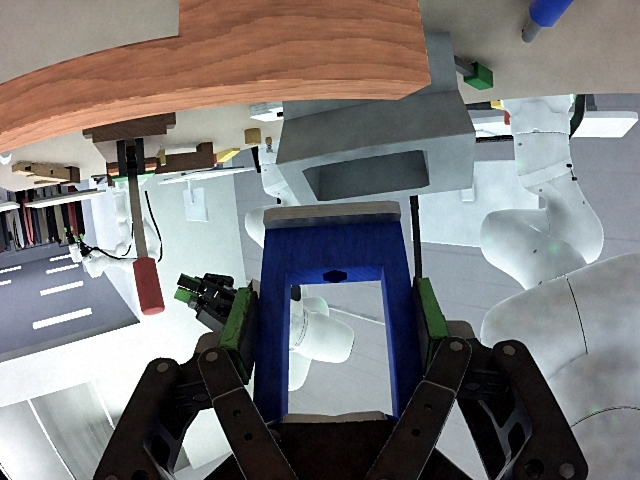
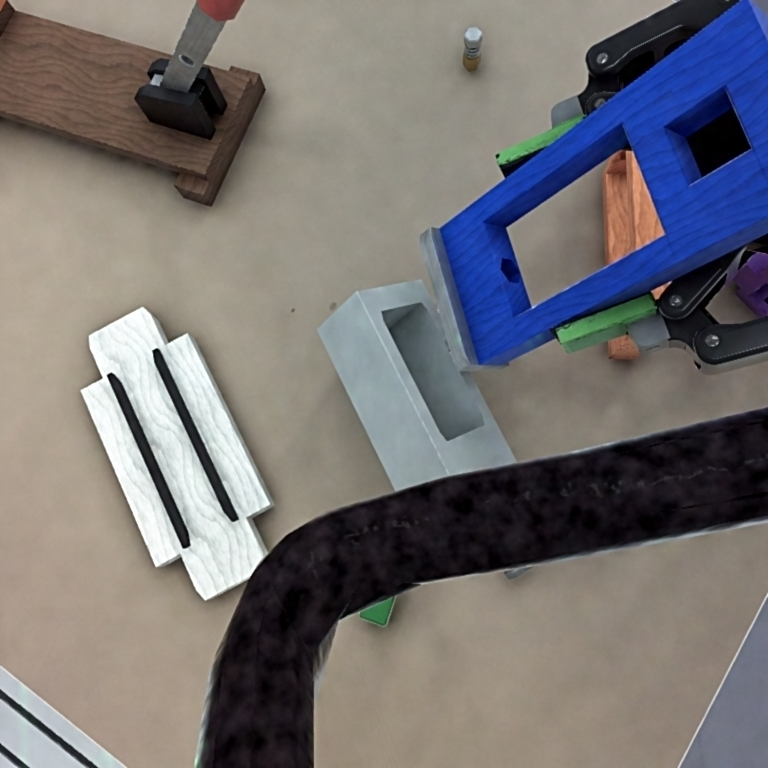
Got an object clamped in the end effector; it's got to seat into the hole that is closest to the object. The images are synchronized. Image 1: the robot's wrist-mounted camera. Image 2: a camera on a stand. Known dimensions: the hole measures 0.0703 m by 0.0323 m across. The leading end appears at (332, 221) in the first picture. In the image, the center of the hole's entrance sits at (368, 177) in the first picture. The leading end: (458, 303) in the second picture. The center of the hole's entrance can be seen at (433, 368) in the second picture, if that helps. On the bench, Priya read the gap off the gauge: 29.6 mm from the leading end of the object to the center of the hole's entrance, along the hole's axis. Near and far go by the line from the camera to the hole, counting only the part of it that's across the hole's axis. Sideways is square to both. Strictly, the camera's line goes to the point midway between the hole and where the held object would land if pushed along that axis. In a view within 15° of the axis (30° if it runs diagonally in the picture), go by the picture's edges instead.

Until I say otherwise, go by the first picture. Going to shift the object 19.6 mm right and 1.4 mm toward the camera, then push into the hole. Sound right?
Not yet. Swing the object's tail end 4° left and 3° away from the camera, pivoting on its leading end. Turn it 13° counterclockwise, as seen from its tail end. Then make that move, and slide it straight in.
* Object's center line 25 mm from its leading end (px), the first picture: (334, 262)
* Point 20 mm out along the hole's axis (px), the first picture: (369, 205)
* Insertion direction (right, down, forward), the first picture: [0.05, -0.86, 0.51]
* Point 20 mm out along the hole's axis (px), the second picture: (459, 350)
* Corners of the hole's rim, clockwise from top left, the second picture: (378, 311), (423, 301), (486, 423), (445, 442)
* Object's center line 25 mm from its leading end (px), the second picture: (497, 278)
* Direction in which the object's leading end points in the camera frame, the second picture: [-0.62, 0.35, 0.71]
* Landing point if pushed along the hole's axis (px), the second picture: (420, 332)
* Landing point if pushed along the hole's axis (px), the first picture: (334, 179)

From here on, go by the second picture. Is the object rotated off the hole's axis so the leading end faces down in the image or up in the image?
Up

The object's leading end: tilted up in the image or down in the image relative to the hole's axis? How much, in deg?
5° up
